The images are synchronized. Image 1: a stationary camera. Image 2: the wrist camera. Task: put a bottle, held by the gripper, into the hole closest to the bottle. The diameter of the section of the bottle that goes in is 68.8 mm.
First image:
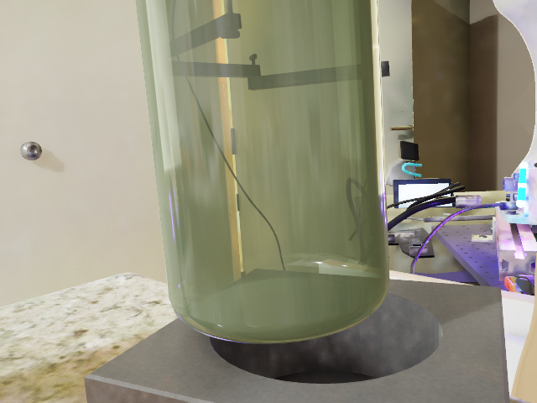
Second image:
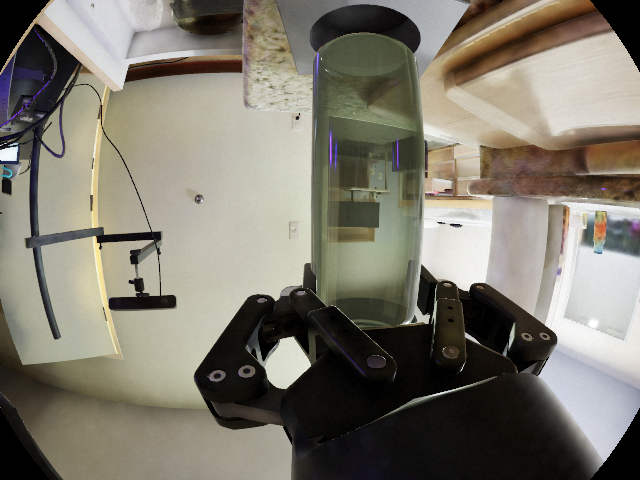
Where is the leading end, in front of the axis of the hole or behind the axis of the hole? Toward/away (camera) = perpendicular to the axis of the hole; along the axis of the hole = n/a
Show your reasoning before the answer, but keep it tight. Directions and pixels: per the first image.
The first image: leading end at [280, 303], hole at [322, 322]
The second image: leading end at [364, 57], hole at [365, 40]
Let g be the gap along the axis, d the offset away from the first image's camera, and s the offset to the right in the first image
s ≈ -12.9 mm
In the first image it looks 6.2 mm out along the axis: 0.92 g + 0.4 d + 0.02 s = 6.2
In the second image it looks -1.1 mm across the axis (right is positive): -0.97 d - 0.25 s = -1.1
Solving: g = 5.1 mm, d = 4.5 mm
Answer: behind
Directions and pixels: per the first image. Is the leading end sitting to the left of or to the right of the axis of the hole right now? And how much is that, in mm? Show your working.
Leading end at [280, 303], hole at [322, 322]
Gap along the axis ≈ 5.1 mm
Pushed straight in, it lands at [281, 318]
Its miss has a component of 40.8 px to the left
Scale that way ≈ 3.16 px/mm
Offset = 40.8 / 3.16 = 12.9 mm
Answer: 12.9 mm left
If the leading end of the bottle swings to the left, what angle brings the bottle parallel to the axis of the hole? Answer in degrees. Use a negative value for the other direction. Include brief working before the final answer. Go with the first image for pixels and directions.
Leading end at [280, 303]
50 mm back along its center line: [268, 147]
If it were straight, that would be at [270, 147]
The difference has a component of 2.6 px to the left
At about 3.27 px/mm, that's 2.6 / 3.27 = 0.8 mm
Its back end leans asin(0.8 / 50) = 1° that way, so its leading end points to the right
Answer: 1
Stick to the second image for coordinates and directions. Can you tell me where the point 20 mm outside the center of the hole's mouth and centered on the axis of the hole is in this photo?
[366, 65]
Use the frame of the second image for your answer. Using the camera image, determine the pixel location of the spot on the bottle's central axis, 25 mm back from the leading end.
[366, 88]
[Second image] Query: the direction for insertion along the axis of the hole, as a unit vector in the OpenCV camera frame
[0.02, -0.99, -0.13]
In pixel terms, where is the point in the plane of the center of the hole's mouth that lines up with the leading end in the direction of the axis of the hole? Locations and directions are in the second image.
[364, 52]
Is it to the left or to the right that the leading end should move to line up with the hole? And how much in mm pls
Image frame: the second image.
1.0 mm right
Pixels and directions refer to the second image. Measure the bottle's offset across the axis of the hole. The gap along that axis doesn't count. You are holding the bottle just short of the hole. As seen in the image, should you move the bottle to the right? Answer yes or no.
Yes
